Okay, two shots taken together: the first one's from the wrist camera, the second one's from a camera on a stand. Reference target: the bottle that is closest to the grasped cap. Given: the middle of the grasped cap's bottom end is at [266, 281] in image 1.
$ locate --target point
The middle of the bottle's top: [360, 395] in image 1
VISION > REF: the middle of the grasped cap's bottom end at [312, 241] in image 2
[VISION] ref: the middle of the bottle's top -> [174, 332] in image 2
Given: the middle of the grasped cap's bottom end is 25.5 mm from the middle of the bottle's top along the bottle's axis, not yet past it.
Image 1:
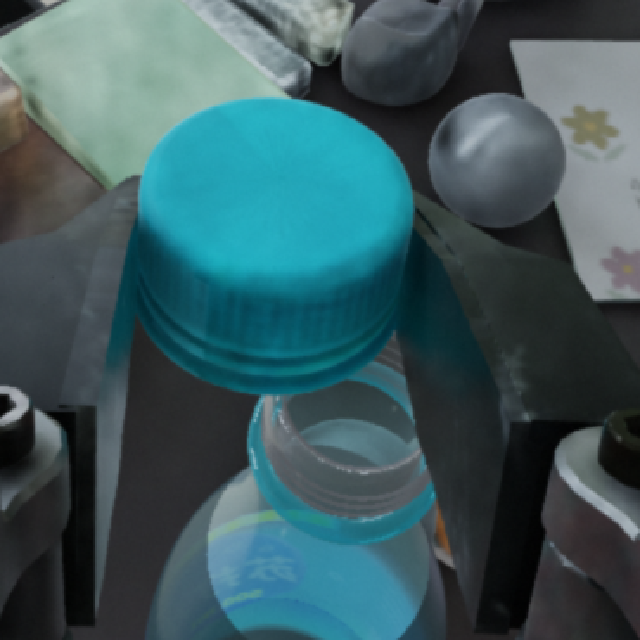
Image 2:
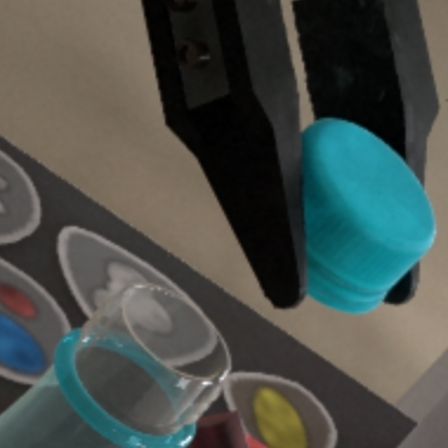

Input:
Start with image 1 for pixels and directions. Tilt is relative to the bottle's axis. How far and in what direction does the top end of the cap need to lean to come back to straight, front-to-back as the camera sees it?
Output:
5.8° toward the camera

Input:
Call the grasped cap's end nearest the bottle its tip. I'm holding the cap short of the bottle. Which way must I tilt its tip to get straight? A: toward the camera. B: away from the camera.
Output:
B

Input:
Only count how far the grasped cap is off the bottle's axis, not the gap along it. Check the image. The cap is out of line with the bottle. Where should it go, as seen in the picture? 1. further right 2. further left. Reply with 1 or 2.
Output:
1

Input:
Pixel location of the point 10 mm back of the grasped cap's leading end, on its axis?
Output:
[273, 225]

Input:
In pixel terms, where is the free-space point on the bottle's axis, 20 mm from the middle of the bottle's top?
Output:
[381, 319]

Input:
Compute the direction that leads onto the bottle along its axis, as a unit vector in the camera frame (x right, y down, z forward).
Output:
[-0.05, 0.64, 0.77]

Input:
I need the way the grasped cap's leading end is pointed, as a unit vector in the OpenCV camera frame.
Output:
[-0.06, 0.71, 0.70]

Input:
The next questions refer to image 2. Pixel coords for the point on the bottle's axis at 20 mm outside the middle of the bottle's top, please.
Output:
[239, 256]

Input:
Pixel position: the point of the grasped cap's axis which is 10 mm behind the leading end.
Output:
[349, 206]

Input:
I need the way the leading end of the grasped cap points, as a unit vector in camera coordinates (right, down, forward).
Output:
[-0.66, 0.56, 0.50]

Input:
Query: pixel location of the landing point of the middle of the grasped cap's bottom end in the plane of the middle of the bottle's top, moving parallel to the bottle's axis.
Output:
[230, 336]

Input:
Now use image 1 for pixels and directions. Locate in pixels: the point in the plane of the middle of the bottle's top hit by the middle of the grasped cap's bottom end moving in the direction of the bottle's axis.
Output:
[255, 384]
